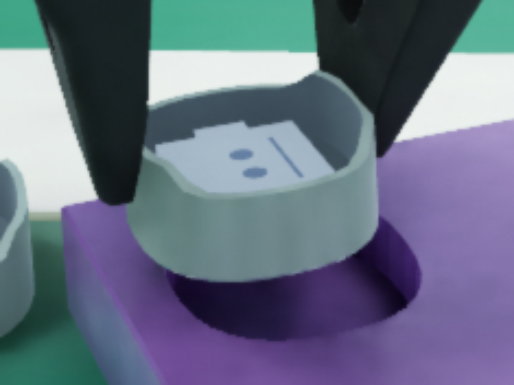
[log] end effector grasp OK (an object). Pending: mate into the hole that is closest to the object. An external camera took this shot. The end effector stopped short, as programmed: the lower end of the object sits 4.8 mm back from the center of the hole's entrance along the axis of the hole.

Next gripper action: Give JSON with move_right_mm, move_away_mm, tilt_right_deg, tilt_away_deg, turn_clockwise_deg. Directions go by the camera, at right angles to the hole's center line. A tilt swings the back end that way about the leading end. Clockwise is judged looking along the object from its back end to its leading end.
{"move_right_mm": 4.0, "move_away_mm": -1.2, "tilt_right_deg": 2, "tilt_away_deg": -3, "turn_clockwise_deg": 0}
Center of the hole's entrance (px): (290, 262)
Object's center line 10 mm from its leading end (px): (246, 132)
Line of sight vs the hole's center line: 59 deg
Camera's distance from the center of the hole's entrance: 20.4 cm
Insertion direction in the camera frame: [-0.03, 0.91, 0.41]
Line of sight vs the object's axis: 64 deg
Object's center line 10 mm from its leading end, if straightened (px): (249, 134)
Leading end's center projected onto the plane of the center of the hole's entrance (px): (252, 257)
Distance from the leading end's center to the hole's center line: 4.1 mm
